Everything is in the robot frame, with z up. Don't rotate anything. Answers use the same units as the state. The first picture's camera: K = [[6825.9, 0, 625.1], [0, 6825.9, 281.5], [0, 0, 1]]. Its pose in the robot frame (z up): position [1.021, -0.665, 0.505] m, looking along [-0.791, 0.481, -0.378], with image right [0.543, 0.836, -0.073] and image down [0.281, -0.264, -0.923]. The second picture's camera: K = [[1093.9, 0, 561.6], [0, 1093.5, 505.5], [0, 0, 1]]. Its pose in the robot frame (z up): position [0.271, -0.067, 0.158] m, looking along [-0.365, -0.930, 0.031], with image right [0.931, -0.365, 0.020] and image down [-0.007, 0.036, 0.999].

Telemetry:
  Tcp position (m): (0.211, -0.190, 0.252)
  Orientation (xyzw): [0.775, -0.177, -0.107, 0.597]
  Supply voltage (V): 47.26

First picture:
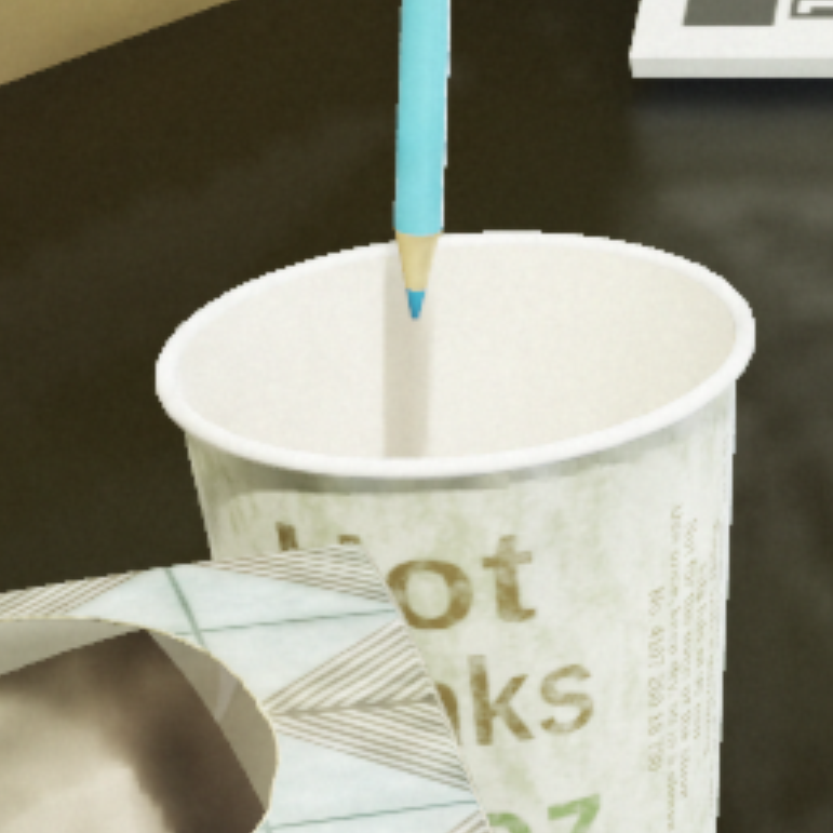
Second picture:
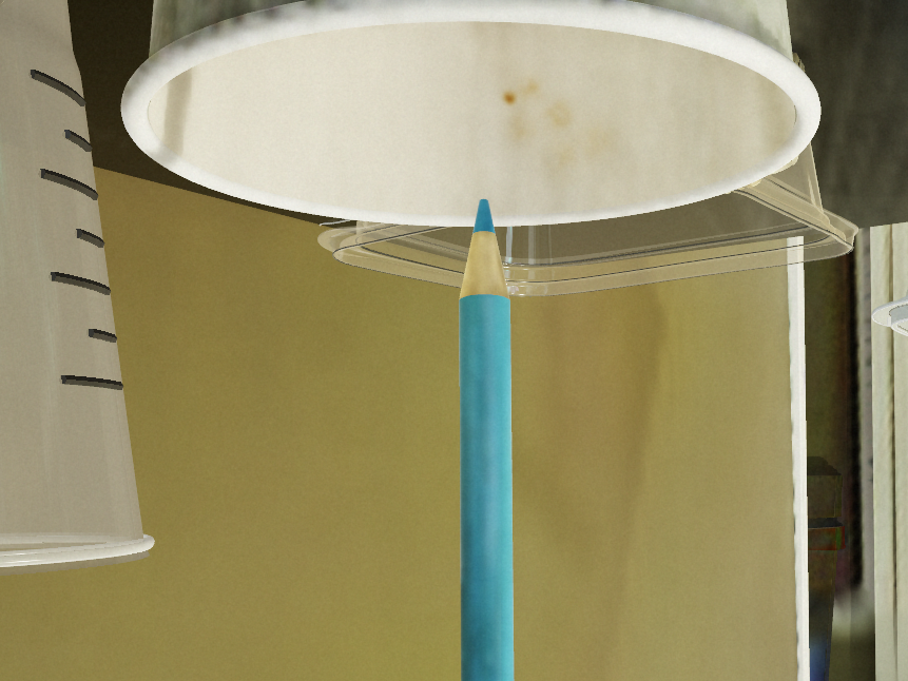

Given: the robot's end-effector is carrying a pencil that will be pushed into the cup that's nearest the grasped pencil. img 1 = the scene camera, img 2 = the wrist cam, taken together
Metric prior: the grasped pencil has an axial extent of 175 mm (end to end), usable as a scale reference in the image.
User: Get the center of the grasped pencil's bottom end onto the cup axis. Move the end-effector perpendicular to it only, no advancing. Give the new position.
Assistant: (0.213, -0.185, 0.252)
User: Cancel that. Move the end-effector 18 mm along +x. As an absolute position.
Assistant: (0.229, -0.190, 0.252)
